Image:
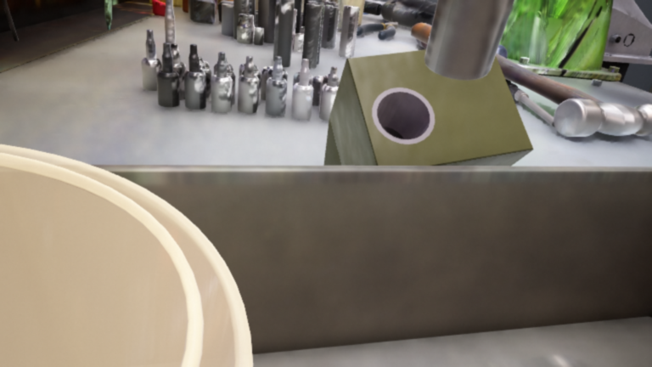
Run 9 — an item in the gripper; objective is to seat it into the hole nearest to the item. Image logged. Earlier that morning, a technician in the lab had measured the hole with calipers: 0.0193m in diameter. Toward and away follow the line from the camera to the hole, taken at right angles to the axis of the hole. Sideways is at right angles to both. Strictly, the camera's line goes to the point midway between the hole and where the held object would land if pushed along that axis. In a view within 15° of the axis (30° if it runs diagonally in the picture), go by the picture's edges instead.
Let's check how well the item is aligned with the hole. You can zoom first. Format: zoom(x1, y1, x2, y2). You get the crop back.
zoom(290, 0, 590, 300)
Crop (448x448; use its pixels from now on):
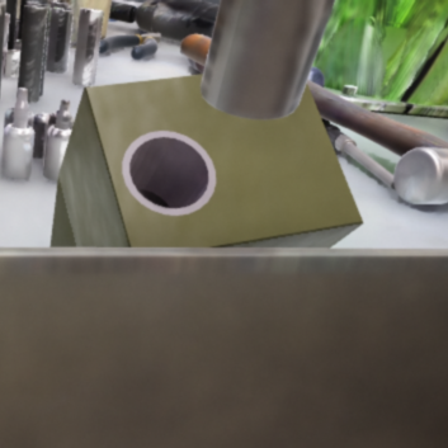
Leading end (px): (248, 97)
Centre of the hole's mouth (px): (169, 172)
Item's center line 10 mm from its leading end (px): (263, 42)
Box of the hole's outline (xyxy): [129, 137, 208, 208]
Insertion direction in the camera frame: [-0.13, 0.34, 0.93]
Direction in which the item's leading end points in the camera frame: [-0.07, 0.74, 0.67]
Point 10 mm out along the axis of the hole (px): (182, 150)
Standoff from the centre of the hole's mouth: 41.4 mm
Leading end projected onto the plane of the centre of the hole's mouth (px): (176, 201)
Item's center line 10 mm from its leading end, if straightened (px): (272, 61)
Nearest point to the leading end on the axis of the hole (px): (237, 60)
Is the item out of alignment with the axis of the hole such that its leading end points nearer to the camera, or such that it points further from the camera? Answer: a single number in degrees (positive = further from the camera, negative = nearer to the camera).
-22
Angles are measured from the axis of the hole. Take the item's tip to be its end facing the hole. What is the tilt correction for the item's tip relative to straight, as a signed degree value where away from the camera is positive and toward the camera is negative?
+22°
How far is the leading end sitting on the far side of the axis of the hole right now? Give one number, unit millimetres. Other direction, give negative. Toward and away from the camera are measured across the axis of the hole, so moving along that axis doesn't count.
-5.9
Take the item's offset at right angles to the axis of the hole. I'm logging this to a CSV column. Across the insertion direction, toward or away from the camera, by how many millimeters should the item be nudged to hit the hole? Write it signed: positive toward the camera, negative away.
-5.9
